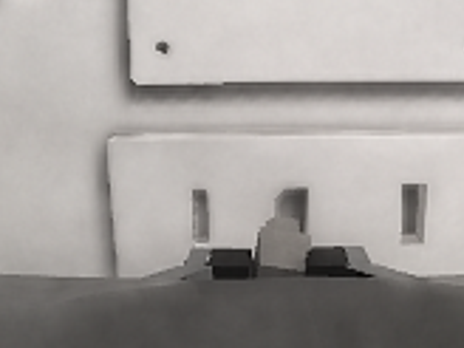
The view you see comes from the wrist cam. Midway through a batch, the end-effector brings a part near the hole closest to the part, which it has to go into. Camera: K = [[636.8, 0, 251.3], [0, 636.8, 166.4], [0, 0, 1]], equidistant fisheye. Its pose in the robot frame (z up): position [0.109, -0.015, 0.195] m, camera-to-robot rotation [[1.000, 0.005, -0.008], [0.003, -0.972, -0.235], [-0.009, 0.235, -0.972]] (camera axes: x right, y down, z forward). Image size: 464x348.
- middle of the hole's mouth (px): (290, 218)
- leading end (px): (276, 244)
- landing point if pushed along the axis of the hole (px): (274, 214)
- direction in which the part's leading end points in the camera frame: [0.02, -0.44, 0.90]
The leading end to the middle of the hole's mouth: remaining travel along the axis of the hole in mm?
Hard to tell at this size: about 9 to 29 mm. A closer look would settle it.
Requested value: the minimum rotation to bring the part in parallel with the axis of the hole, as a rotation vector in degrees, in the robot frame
[-12, 1, 0]
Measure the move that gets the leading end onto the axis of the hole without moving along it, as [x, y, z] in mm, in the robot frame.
[4.9, -1.0, 0.0]
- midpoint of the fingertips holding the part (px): (277, 275)
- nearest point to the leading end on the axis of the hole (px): (295, 247)
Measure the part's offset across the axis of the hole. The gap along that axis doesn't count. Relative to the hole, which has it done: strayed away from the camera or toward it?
toward
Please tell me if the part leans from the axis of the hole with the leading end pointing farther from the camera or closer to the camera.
closer
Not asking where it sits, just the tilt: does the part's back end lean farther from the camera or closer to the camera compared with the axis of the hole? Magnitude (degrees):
12° farther
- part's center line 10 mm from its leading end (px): (276, 266)
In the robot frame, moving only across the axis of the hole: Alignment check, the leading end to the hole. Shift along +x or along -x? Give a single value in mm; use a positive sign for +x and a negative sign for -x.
4.9
